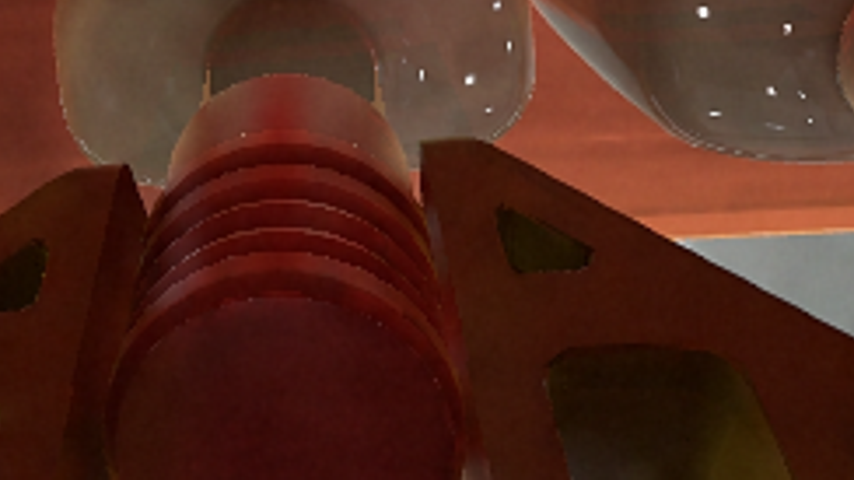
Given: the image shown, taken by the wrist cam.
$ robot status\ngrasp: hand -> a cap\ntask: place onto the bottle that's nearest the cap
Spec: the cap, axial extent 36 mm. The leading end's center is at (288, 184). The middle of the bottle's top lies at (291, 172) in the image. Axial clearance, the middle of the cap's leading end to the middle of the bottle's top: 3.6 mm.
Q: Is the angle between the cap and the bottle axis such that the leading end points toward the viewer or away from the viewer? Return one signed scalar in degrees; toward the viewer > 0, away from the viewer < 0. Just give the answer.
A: 5
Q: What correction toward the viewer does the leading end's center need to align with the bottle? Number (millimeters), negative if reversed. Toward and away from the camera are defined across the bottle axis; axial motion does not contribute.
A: 0
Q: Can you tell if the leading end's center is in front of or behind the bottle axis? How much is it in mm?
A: 0 mm
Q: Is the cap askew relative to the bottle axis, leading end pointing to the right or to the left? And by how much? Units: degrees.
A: 0 degrees
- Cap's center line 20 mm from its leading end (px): (286, 306)
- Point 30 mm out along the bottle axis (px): (289, 326)
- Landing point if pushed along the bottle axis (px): (289, 170)
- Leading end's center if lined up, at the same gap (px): (291, 186)
